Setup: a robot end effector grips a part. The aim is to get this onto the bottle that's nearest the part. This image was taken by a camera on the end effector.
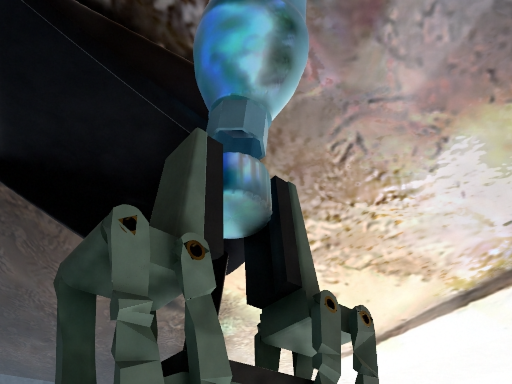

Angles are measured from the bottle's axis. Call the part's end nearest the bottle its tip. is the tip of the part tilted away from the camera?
yes

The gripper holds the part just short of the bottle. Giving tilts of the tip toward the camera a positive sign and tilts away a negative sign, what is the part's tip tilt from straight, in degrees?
-6°

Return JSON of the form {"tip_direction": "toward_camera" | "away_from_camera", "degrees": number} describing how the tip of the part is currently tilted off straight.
{"tip_direction": "away_from_camera", "degrees": 6}

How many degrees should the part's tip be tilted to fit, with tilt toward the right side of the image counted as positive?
7°

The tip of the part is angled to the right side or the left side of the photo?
It is angled to the left side.

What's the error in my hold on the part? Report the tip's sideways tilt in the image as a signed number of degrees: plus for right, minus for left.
-7°

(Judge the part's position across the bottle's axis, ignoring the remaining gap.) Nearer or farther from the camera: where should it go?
nearer

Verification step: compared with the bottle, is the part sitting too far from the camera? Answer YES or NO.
YES
